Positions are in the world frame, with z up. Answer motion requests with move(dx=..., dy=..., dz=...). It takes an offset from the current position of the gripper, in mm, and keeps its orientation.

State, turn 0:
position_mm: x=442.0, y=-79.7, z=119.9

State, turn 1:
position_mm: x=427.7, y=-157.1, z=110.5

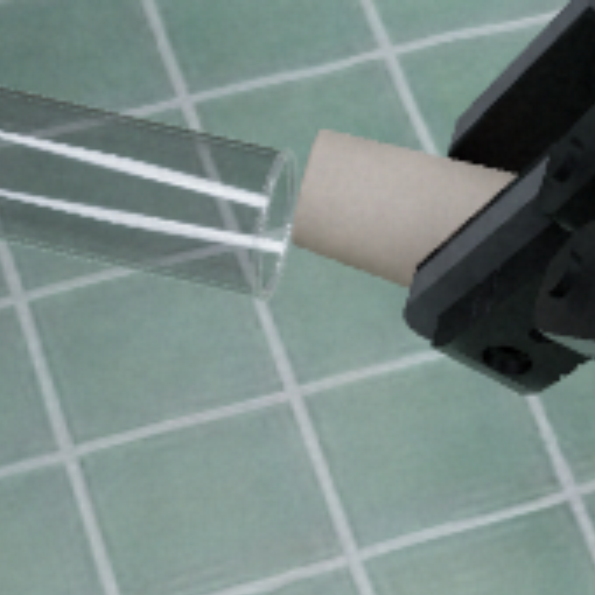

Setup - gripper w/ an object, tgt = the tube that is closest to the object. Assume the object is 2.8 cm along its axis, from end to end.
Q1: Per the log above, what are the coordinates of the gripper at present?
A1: x=427.7, y=-157.1, z=110.5
